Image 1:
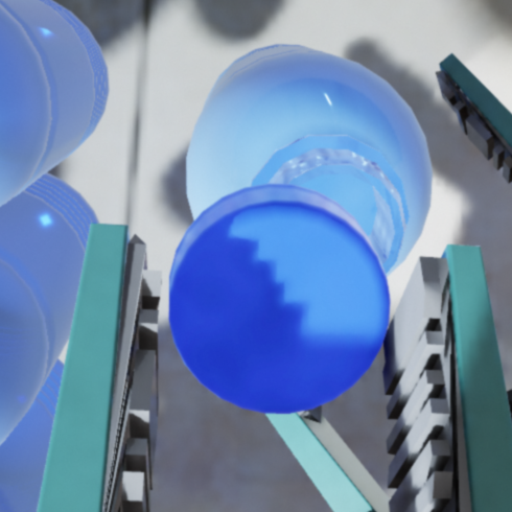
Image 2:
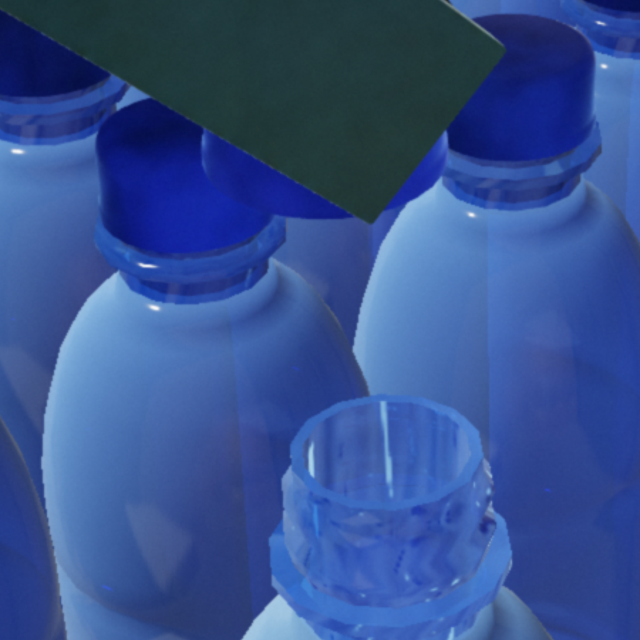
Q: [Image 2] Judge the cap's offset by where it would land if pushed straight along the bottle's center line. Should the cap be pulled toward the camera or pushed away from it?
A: pulled
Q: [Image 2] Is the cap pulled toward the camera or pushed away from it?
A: pushed
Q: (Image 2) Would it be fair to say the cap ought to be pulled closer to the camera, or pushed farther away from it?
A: pulled
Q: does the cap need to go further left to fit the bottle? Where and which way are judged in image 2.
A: no
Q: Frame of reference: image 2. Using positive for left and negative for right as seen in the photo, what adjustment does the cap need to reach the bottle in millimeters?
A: -6 mm
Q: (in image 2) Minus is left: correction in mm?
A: 6 mm
